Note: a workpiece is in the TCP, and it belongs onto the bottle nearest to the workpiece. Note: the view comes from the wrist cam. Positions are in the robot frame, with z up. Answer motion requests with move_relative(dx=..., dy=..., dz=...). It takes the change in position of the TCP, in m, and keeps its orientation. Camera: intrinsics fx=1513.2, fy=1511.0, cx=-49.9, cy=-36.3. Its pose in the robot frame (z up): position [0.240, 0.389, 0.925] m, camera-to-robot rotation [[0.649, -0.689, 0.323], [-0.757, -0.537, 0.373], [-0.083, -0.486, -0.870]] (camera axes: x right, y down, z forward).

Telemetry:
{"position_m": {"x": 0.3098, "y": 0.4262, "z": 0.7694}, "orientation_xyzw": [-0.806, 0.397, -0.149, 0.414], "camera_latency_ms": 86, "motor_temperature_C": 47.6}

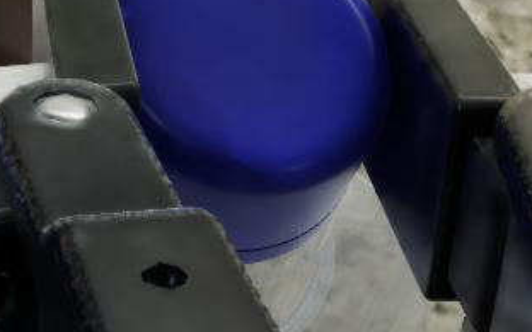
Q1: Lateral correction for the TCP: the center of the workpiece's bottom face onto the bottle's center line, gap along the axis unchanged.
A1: move_relative(dx=-0.0006, dy=-0.0028, dz=0.0000)
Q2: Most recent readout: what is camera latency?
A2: 86 ms
